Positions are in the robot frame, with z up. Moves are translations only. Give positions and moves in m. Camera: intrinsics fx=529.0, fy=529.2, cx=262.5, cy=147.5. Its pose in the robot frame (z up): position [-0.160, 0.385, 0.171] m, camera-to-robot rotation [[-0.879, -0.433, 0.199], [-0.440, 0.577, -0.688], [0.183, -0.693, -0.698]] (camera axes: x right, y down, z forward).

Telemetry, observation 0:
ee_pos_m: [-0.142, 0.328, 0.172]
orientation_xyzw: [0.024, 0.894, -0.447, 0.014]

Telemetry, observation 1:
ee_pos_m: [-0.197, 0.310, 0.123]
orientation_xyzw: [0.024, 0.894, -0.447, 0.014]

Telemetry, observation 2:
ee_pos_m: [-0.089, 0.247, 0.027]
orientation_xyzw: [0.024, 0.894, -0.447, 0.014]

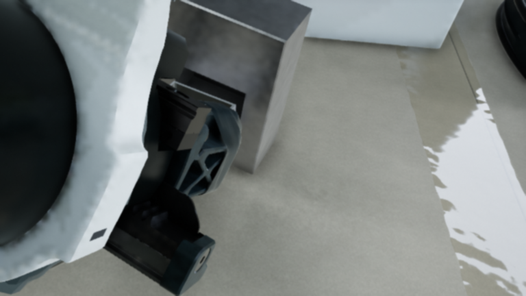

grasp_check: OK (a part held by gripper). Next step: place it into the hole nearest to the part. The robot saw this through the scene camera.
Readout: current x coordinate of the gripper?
-0.089
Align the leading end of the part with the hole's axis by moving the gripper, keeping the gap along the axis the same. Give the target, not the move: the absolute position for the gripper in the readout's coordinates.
[-0.089, 0.247, 0.032]
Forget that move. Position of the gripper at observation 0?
[-0.142, 0.328, 0.172]
